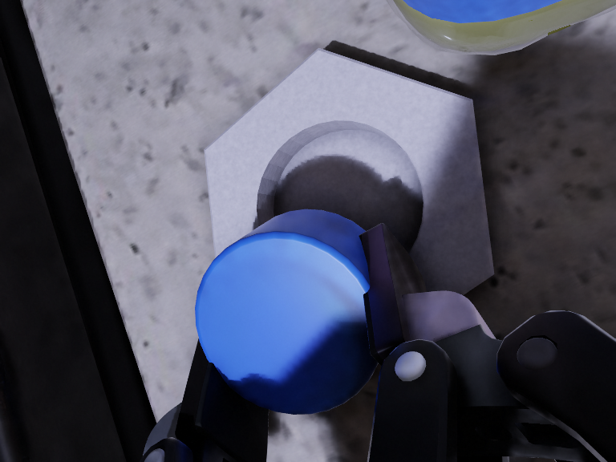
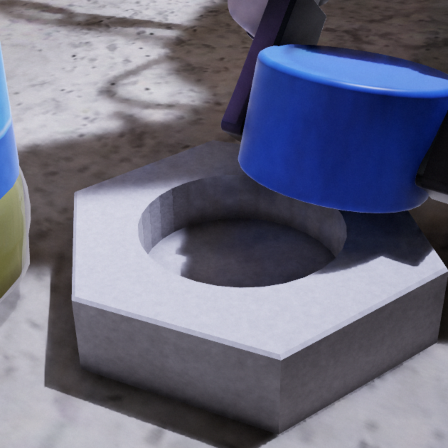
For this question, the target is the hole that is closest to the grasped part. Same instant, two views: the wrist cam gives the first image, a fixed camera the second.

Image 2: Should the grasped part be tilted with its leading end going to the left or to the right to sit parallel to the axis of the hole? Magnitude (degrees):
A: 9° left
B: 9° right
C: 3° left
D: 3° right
B
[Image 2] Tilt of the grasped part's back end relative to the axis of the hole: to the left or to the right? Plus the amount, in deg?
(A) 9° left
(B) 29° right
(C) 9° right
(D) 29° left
C
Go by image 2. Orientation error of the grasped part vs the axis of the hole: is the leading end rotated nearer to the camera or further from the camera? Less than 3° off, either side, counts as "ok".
Nearer
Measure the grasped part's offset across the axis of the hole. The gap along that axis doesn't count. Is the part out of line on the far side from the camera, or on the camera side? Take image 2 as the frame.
On the far side from the camera, 9.7 mm.
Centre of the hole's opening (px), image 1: (335, 206)
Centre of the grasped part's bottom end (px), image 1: (313, 287)
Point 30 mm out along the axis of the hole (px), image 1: (300, 198)
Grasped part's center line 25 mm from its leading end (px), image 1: (286, 326)
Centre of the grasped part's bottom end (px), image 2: (329, 177)
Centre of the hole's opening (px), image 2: (239, 224)
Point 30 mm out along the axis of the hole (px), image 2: (239, 104)
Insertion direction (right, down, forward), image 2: [0.10, 0.86, 0.50]
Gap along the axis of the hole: 7.5 mm
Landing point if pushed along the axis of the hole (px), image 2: (327, 205)
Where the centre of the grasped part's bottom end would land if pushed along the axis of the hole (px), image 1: (321, 284)
